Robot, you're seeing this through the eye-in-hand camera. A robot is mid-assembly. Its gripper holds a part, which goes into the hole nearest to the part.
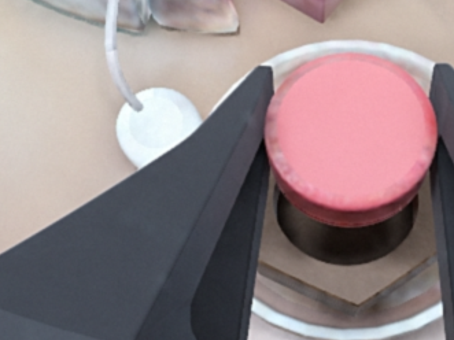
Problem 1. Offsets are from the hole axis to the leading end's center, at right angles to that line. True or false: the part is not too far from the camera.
False
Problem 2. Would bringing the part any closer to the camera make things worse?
No
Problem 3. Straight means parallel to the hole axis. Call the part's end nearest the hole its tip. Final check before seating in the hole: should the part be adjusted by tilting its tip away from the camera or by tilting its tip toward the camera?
It should be adjusted by tilting its tip 6° toward the camera.
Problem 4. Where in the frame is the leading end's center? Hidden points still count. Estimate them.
(349, 152)
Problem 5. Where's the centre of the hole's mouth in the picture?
(345, 198)
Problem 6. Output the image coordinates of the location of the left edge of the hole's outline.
(273, 191)
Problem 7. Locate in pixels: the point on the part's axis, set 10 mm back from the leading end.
(350, 138)
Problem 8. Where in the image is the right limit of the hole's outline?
(418, 201)
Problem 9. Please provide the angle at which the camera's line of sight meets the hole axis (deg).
17
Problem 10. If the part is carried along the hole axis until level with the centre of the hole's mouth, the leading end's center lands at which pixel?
(346, 192)
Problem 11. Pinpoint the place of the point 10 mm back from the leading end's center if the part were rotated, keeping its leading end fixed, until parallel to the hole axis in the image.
(350, 133)
